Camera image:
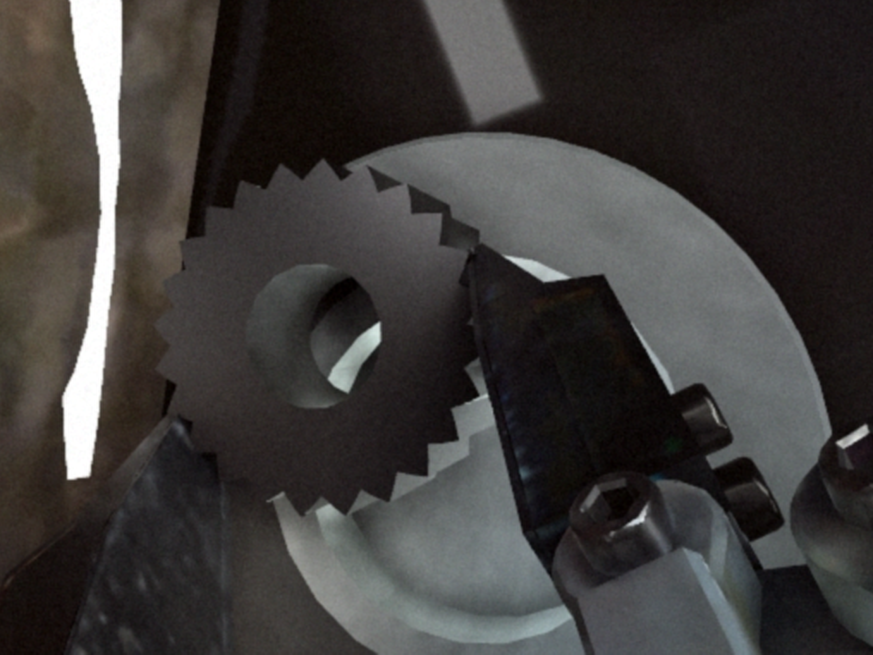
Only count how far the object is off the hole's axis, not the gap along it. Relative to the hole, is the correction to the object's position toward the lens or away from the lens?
Toward the lens
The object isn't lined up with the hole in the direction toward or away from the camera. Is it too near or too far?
Too far
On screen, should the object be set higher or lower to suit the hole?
lower
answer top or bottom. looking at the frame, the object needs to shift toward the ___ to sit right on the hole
bottom
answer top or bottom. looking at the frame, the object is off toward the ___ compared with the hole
top
